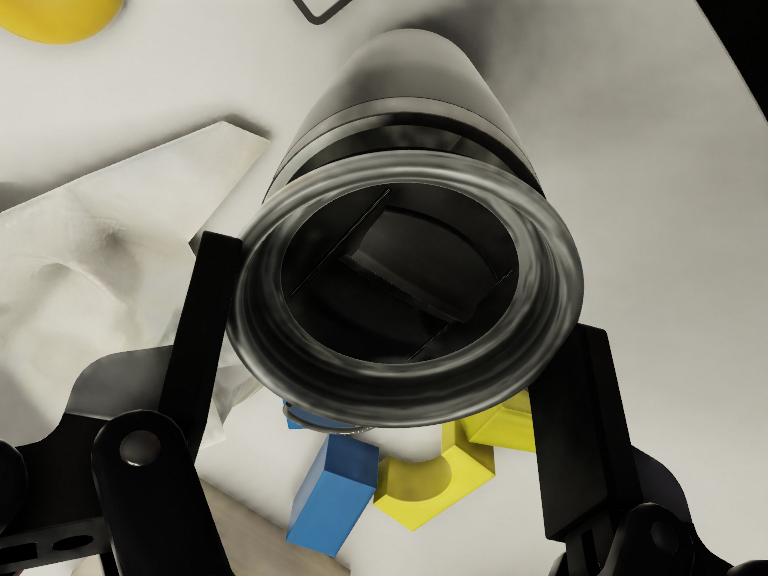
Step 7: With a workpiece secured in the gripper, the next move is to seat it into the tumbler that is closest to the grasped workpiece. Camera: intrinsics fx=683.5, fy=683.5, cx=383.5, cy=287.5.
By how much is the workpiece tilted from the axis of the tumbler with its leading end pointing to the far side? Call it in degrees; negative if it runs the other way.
-11
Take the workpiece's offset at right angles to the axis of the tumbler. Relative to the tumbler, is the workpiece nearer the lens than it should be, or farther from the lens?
Nearer
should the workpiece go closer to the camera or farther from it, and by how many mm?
farther from the camera, 5.4 mm
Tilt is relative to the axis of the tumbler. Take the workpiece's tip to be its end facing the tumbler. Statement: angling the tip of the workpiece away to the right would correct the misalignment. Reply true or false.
true
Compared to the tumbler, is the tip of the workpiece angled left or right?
Left.
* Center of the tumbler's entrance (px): [403, 261]
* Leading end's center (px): [399, 278]
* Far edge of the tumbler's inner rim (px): [399, 372]
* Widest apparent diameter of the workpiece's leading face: 310 px
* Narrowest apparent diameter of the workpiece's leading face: 237 px
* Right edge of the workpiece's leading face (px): [552, 276]
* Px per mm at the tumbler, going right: 4.2
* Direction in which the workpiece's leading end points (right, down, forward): [-0.03, -0.66, 0.75]
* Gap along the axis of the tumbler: 18.3 mm
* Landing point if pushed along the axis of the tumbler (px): [401, 240]
